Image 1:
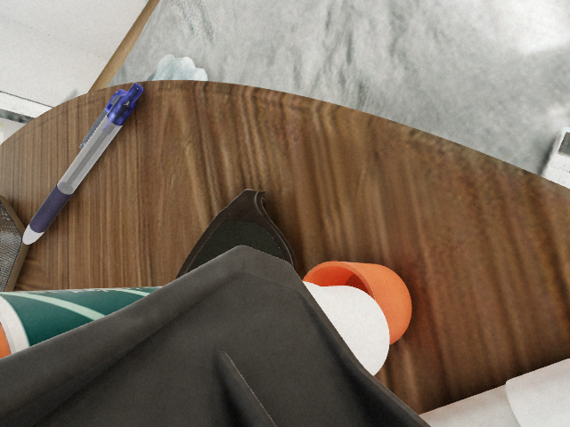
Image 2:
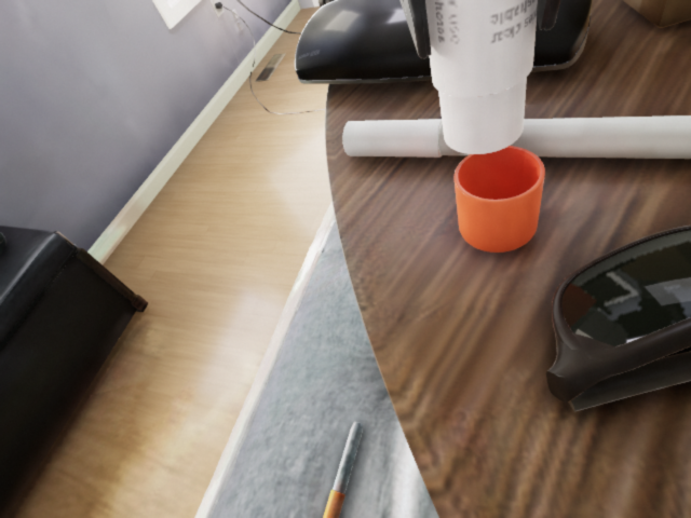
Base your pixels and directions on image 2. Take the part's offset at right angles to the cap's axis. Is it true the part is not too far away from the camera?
No

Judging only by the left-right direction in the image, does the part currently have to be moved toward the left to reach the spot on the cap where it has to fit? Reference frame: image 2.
No

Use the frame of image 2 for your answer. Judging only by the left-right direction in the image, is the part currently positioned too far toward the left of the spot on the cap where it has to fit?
Yes

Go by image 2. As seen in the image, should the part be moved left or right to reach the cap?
Right
